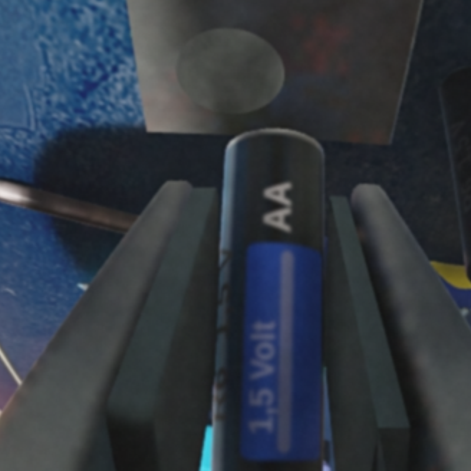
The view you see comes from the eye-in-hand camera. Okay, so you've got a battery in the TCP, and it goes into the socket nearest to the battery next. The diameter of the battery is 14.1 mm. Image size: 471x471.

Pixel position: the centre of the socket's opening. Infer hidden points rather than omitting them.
(229, 73)
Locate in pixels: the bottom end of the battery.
(274, 149)
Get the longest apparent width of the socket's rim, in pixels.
109 px
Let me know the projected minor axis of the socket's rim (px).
84 px
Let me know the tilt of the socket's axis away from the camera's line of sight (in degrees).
38 deg
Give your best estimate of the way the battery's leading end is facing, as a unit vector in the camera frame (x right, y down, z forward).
[0.02, -0.95, 0.30]
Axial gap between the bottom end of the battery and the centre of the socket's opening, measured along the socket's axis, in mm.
8.2 mm
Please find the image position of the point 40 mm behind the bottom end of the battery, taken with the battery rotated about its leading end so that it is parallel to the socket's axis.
(255, 418)
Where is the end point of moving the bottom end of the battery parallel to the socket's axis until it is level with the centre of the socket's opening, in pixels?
(277, 112)
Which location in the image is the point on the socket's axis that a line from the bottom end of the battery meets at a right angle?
(223, 109)
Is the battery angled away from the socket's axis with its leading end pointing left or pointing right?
Left
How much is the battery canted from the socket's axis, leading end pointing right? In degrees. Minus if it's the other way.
-4
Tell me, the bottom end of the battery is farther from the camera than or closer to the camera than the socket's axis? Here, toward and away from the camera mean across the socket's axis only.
Farther
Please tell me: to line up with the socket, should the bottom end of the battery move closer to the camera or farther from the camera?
Closer
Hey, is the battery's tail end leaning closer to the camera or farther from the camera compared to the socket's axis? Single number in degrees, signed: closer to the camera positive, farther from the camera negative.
-17
